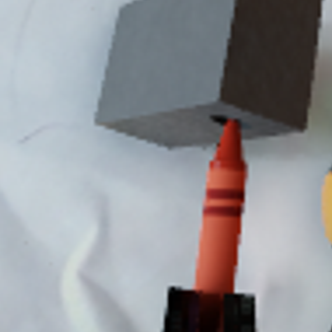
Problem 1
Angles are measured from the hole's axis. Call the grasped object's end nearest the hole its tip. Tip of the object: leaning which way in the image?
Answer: Left
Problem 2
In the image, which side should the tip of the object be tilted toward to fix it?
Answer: Right
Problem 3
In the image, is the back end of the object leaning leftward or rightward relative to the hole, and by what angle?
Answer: Rightward, 4°
